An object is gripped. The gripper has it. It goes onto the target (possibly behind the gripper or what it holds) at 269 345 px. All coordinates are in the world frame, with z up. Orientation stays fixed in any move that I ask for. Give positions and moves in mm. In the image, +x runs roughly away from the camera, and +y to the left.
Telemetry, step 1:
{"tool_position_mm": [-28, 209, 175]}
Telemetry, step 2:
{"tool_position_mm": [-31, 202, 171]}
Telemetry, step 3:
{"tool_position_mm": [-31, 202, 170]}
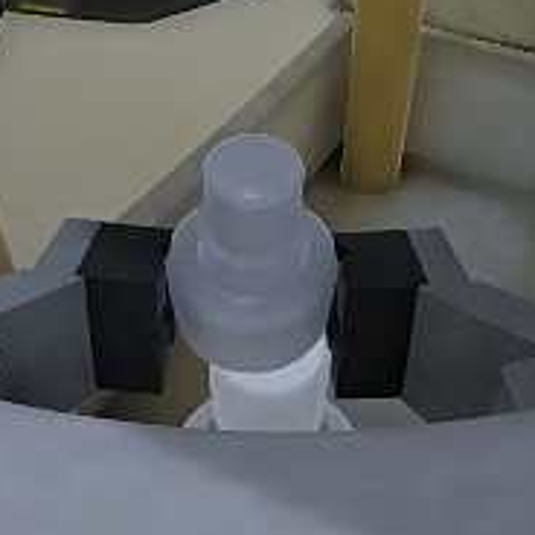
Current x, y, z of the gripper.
[-31, 202, 170]

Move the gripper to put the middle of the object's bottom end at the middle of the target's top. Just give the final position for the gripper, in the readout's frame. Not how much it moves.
[-36, 200, 166]

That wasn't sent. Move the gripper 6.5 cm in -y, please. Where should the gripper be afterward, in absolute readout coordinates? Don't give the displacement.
[-31, 137, 170]
